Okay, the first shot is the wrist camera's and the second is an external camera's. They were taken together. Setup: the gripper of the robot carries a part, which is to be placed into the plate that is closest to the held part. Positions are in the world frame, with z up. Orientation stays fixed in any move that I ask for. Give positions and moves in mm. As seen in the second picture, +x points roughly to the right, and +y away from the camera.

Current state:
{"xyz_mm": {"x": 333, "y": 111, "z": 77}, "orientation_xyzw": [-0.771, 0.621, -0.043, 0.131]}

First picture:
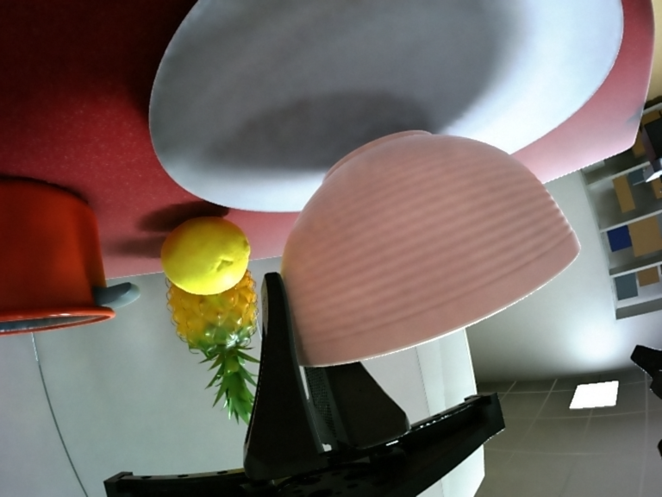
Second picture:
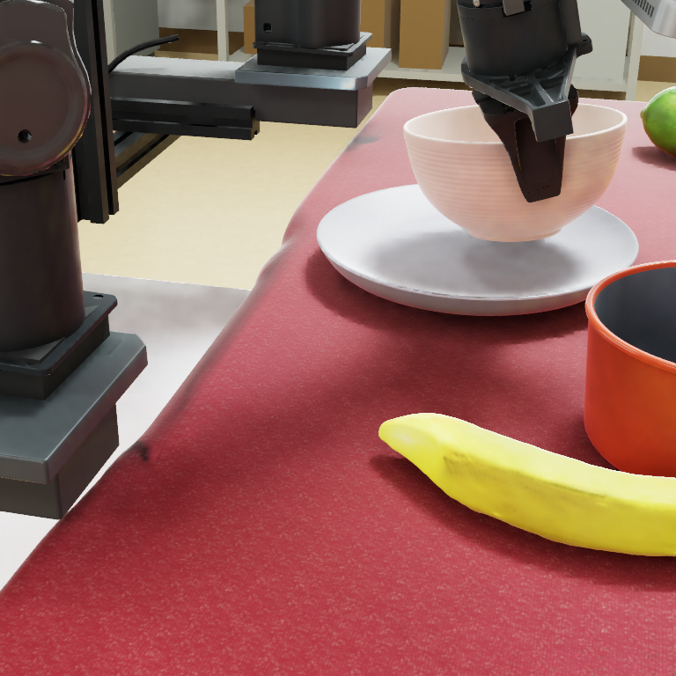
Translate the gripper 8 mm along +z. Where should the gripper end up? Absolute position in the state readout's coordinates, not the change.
{"x": 333, "y": 111, "z": 85}

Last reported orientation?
[-0.771, 0.621, -0.043, 0.131]
